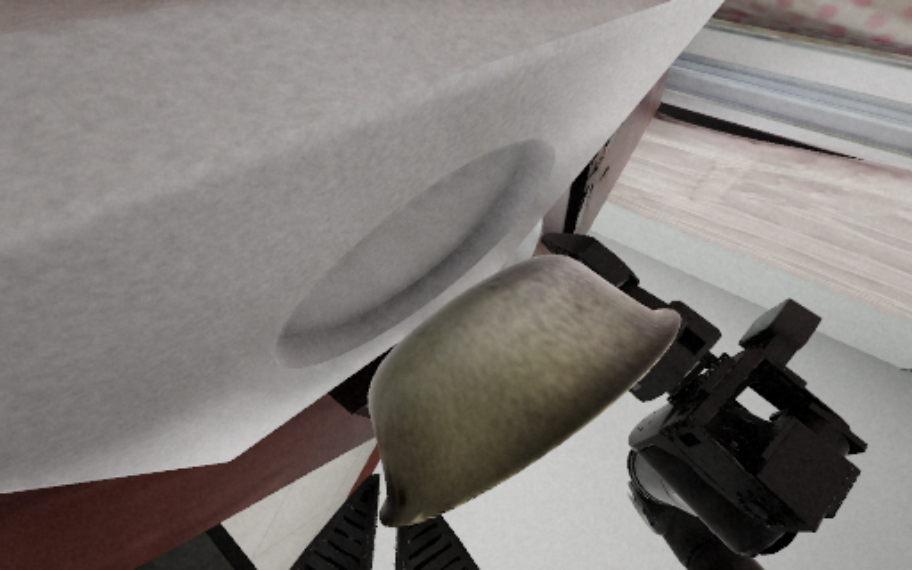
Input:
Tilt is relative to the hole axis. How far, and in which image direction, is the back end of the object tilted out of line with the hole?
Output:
3.9° to the left

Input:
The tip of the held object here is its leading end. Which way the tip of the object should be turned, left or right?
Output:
It should be turned to the left.

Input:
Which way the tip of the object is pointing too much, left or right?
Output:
It points too much to the right.

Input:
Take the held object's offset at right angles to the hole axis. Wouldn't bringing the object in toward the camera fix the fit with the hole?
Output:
Yes
